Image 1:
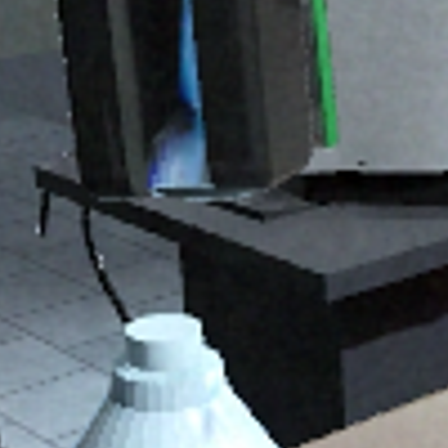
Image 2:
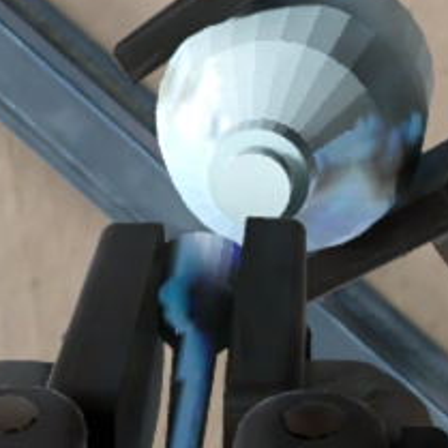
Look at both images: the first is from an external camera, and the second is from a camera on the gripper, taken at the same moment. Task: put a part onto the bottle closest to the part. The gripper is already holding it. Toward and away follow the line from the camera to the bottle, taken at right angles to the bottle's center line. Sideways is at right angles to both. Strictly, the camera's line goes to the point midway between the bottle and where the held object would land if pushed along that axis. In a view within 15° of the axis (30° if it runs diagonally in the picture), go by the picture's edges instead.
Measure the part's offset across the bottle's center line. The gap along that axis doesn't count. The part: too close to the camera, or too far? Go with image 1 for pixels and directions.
Too far
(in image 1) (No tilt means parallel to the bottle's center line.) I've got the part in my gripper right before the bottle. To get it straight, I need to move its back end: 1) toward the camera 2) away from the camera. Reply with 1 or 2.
1
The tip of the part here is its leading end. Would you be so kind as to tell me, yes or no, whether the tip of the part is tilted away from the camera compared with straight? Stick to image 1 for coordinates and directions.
No
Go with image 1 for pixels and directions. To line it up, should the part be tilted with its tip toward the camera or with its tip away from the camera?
Tilt it 24° with its tip away from the camera.
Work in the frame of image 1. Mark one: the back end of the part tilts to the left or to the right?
right
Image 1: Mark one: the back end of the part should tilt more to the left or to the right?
left
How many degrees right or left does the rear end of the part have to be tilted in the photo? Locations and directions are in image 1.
5° left.
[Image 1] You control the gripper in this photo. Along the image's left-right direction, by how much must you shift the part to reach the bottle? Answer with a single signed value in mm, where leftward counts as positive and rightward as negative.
+5.3 mm
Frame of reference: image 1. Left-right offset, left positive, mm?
-5.3 mm
